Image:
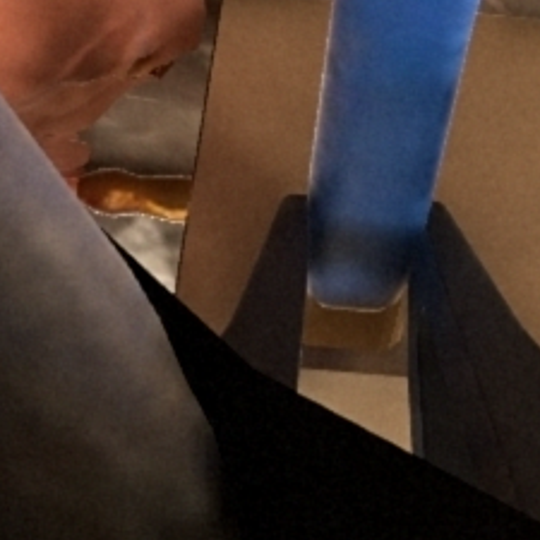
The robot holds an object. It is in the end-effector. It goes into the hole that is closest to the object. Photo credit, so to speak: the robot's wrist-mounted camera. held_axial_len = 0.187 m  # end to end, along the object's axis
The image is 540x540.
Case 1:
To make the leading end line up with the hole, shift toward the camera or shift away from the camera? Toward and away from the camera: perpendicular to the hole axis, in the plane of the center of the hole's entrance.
Toward
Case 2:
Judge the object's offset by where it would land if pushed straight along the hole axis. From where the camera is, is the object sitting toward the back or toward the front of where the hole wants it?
back
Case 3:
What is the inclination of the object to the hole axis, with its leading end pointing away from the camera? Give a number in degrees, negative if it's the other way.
0
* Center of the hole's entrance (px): [344, 314]
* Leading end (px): [350, 295]
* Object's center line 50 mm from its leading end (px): [388, 99]
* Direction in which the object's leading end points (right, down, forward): [-0.10, 0.49, 0.86]
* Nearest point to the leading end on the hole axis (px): [346, 306]
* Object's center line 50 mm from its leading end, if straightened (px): [383, 99]
